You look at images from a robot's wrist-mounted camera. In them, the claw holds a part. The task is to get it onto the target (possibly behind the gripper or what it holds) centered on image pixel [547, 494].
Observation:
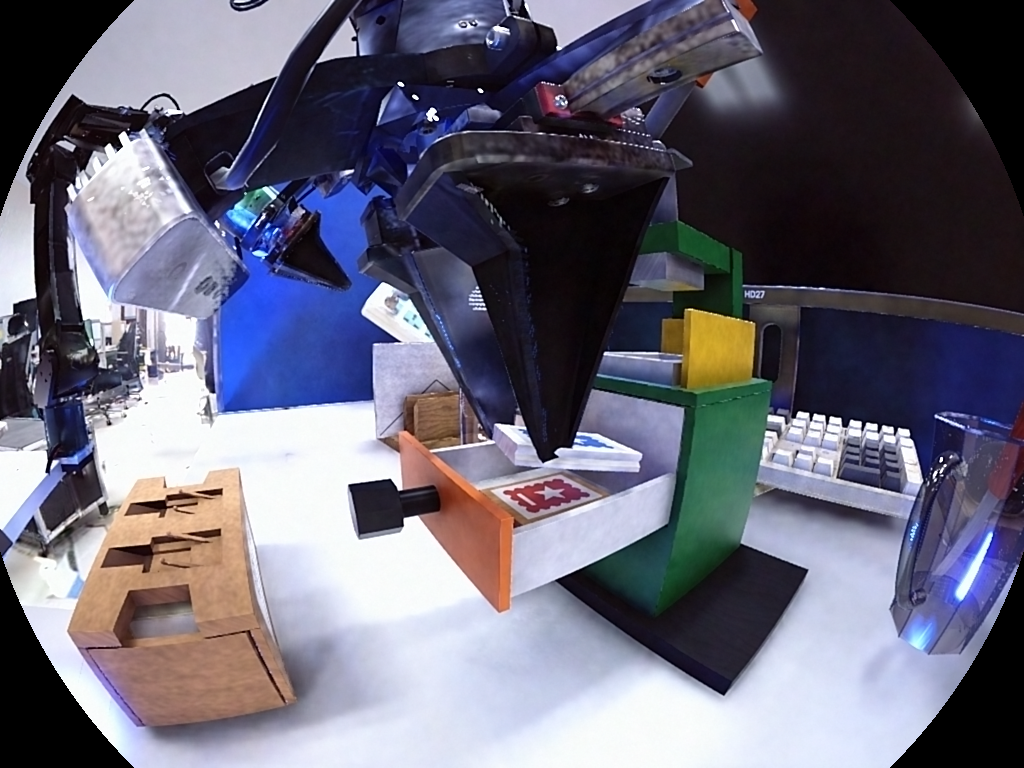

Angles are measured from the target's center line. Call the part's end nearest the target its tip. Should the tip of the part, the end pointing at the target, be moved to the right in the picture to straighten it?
Yes
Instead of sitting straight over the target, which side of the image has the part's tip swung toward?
Left
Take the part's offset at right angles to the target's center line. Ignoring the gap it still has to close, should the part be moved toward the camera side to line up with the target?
No
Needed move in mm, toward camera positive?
-11.2 mm
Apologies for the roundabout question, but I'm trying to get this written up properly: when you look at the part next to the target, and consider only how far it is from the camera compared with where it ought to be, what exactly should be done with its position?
Move it farther from the camera
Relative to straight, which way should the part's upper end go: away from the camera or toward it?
Its upper end should go toward the camera.
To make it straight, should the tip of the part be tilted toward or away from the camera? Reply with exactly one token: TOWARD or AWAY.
AWAY
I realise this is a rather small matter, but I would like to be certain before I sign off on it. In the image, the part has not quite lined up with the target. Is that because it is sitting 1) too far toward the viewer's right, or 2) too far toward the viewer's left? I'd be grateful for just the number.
1
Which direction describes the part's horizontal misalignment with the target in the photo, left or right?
Right
